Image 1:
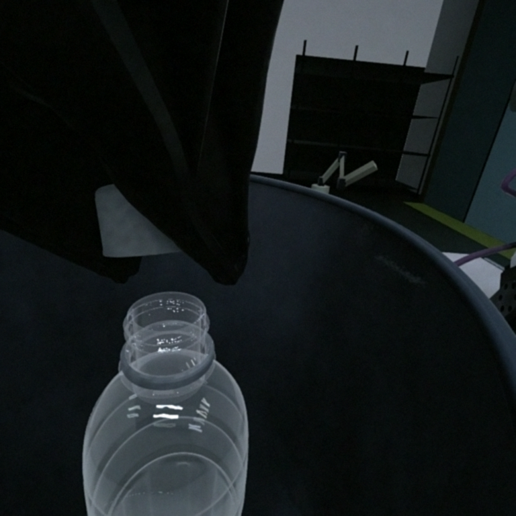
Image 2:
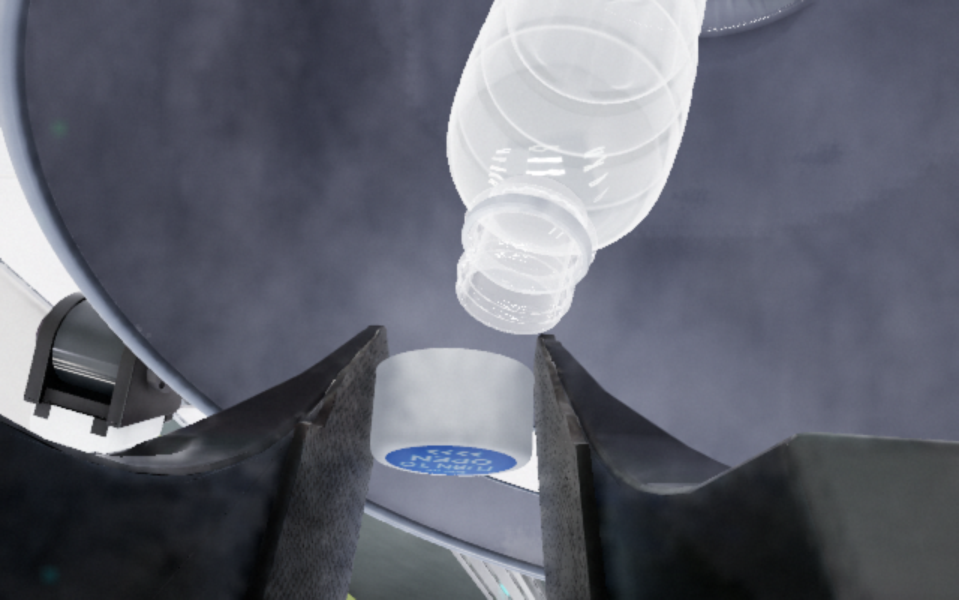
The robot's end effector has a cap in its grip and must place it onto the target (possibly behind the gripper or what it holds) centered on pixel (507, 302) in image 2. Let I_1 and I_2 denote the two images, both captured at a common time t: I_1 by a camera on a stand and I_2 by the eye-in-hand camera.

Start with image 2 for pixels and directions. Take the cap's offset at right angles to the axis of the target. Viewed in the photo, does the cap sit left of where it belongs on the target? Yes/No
Yes
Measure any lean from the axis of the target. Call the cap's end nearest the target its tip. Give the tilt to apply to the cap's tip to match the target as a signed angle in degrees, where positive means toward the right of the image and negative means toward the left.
+15°
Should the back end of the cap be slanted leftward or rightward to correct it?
It should be slanted leftward.
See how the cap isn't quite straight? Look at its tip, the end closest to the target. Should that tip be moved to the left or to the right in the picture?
Right
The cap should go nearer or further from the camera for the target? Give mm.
Further, 5.8 mm.
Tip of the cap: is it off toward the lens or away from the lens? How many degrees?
Toward the lens, 9°
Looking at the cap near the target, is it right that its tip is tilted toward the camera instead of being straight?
Yes
